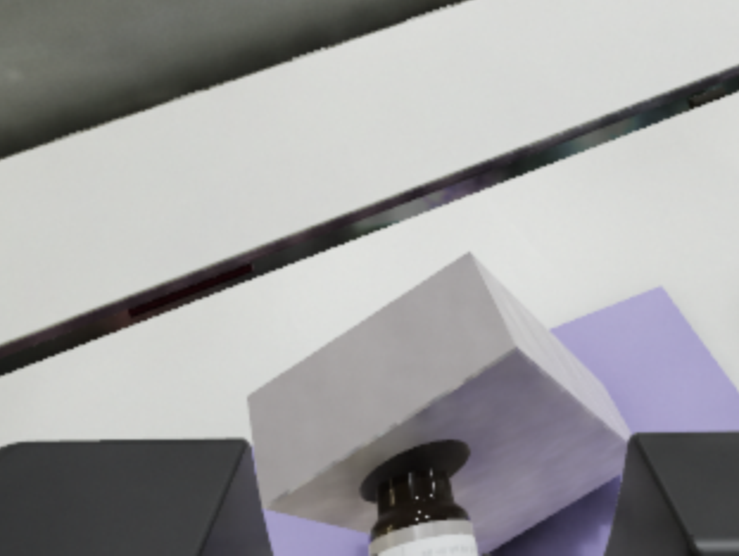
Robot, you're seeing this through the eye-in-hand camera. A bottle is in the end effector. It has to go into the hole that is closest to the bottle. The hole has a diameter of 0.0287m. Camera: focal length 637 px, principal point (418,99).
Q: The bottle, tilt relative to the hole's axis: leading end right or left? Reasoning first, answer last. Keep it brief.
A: Leading end at (412,483)
10 mm back along its center line: (419,531)
If it were straight, that would be at (425,528)
The difference has a component of 6.8 px left
At about 4.43 px/mm, that's 6.8 / 4.43 = 1.5 mm
Its tail end leans asin(1.5 / 10) = 9° that way, so its leading end points right
Final answer: right
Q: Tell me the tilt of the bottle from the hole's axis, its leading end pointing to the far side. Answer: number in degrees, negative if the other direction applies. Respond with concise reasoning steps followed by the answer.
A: If it were straight, the bottle would be seen about 71° from end-on
It's seen about 76° from end-on
Its tail end leans 76 - 71 = 5° to the far side, so its leading end points to the near side
Final answer: -5
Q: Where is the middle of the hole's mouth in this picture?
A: (416,472)
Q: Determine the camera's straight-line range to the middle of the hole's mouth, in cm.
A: 18.1 cm
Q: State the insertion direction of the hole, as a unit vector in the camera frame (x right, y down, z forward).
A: [-0.32, -0.59, 0.74]
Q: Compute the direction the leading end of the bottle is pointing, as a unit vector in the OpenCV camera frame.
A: [-0.18, -0.70, 0.69]
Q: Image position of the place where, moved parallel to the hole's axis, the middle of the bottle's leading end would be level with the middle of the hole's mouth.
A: (409,474)
